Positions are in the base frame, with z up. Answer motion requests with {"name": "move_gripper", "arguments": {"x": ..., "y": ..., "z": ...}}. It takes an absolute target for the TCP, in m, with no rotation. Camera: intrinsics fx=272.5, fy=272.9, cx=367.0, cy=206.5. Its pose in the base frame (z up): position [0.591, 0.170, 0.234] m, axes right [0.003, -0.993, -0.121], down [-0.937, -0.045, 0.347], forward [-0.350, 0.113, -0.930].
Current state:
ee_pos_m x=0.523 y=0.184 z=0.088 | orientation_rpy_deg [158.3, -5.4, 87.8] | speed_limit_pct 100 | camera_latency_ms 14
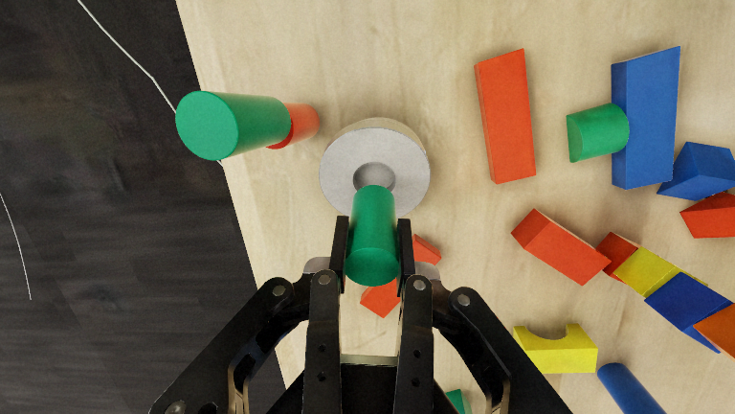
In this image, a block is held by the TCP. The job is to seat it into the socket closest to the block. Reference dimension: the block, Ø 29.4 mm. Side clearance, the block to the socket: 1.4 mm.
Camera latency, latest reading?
14 ms

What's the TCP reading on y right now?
0.184
